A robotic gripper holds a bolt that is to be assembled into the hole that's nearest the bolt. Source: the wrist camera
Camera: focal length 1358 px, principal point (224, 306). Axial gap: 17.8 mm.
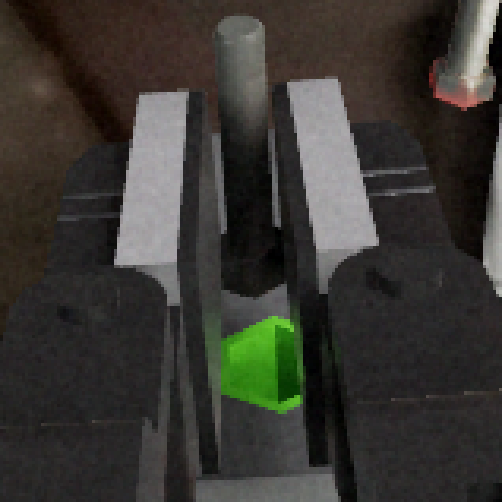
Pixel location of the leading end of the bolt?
(253, 276)
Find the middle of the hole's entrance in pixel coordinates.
(277, 362)
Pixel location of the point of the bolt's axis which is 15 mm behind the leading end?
(244, 158)
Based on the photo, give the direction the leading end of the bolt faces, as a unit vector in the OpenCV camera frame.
[0.07, 0.79, 0.61]
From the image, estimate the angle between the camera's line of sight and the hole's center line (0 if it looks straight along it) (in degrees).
44.1
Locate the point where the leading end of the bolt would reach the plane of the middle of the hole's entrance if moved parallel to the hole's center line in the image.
(259, 387)
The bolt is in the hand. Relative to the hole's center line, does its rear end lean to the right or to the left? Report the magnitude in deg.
1.1° left
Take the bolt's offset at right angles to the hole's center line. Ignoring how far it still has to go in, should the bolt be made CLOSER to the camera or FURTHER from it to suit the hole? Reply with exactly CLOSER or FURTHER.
FURTHER
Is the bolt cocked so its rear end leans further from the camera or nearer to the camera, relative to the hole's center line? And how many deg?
6.1° further
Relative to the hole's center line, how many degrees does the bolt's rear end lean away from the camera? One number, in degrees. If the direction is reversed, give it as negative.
6.1
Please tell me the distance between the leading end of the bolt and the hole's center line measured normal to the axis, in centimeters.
0.46
